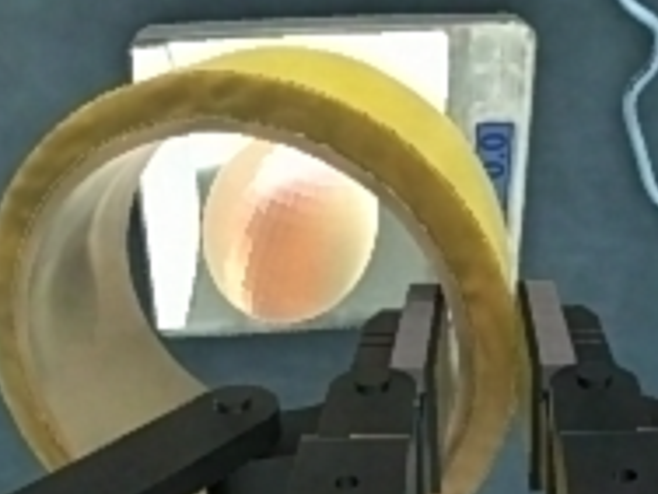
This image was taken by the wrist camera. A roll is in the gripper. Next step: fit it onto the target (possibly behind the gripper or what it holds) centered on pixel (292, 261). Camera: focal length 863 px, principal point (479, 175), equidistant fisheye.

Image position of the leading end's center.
(288, 264)
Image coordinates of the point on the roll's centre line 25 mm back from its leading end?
(263, 304)
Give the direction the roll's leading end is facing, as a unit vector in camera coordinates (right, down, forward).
[0.00, -0.23, 0.97]
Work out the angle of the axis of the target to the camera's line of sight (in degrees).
28
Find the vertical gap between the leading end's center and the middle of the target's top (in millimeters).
22.8
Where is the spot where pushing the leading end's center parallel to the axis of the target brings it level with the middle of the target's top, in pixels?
(287, 223)
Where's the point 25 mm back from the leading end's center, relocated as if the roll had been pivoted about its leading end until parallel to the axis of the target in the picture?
(290, 321)
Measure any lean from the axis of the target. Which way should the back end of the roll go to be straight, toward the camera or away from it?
Away from the camera, by 9°.
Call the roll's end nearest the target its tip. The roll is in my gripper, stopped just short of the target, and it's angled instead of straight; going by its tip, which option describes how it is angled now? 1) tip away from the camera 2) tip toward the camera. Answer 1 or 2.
1
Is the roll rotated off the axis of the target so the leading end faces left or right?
right
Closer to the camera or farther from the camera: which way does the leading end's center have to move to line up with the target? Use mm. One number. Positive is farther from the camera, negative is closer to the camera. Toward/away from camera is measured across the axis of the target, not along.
+11.1
